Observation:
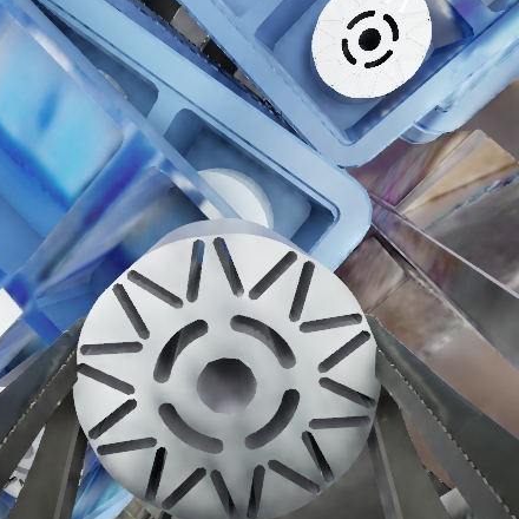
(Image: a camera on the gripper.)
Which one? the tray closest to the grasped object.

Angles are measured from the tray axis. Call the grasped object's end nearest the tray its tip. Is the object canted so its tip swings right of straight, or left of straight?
Left
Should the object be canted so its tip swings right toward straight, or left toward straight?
Right
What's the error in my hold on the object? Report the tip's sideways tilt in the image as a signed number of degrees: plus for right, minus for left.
-13°
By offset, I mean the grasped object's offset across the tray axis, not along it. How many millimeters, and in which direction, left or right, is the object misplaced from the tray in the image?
34 mm, right
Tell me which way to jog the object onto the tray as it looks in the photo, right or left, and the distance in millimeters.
Left, 34 millimeters
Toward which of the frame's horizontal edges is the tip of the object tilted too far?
Toward the bottom edge
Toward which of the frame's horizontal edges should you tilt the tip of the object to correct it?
Toward the top edge
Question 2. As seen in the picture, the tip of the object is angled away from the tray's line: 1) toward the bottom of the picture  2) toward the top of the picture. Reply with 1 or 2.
1
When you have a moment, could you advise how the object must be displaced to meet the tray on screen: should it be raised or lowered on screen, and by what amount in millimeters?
Lowered, 17 mm
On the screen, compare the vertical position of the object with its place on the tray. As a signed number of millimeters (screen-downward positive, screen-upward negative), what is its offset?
-17 mm
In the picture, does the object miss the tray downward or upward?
It misses upward in the picture.
